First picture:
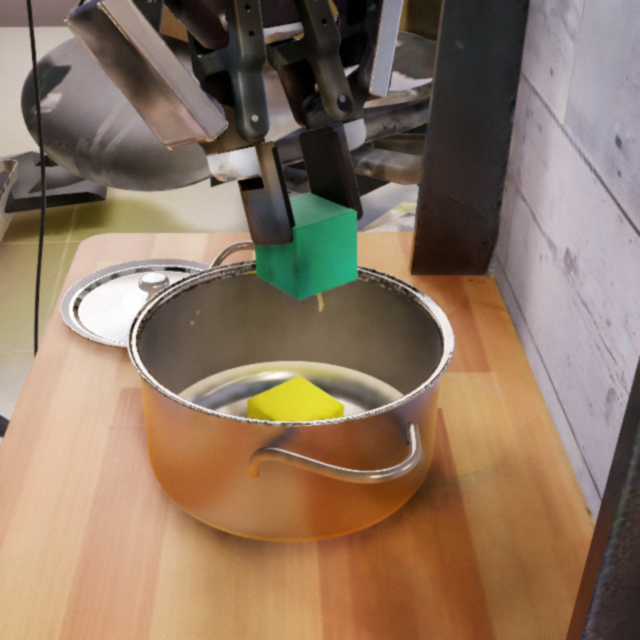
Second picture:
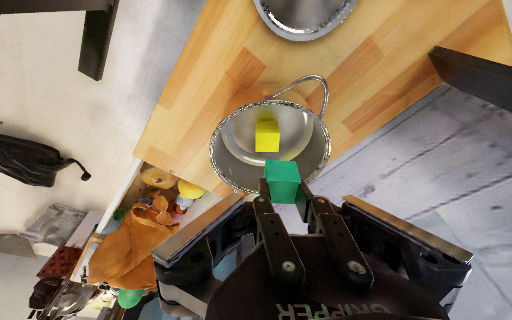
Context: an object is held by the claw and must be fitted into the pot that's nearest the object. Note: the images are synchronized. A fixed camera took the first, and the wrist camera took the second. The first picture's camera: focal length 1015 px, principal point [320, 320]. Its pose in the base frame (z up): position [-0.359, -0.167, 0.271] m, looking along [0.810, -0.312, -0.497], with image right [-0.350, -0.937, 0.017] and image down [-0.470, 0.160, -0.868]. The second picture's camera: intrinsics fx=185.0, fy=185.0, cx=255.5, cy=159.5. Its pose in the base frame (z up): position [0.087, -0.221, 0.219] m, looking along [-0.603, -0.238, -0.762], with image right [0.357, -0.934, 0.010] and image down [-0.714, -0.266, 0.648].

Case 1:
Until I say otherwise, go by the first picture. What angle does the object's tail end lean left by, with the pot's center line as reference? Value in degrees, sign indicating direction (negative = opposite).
2.5
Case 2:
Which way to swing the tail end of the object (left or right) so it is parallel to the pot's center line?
Right
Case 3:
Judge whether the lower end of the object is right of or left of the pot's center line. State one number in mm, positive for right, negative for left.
5.9
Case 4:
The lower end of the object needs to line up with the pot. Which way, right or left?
Left
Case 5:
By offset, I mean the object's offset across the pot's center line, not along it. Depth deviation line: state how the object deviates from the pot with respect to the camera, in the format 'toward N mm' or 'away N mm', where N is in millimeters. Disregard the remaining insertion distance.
away 5.1 mm
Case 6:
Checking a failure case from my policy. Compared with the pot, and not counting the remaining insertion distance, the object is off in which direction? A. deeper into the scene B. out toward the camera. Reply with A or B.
A
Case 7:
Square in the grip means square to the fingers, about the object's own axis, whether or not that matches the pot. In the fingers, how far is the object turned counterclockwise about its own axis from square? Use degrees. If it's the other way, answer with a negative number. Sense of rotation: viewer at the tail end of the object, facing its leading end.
-1.9
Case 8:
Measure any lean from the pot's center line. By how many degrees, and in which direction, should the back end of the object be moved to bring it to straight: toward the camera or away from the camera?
2.2°, toward the camera
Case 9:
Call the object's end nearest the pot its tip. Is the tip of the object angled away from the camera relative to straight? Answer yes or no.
no
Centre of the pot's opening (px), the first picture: [291, 331]
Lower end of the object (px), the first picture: [306, 278]
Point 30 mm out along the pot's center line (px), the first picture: [291, 264]
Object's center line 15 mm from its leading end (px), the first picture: [305, 243]
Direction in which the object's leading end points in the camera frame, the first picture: [0.03, 0.89, 0.46]
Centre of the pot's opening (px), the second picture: [269, 157]
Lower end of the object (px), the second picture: [278, 171]
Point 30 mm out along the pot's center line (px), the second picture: [271, 177]
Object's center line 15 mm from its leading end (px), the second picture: [280, 182]
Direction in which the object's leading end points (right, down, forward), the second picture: [0.00, -0.60, 0.80]
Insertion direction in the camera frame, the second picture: [-0.01, -0.65, 0.76]
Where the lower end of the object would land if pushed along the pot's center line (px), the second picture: [276, 157]
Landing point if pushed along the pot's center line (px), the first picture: [306, 325]
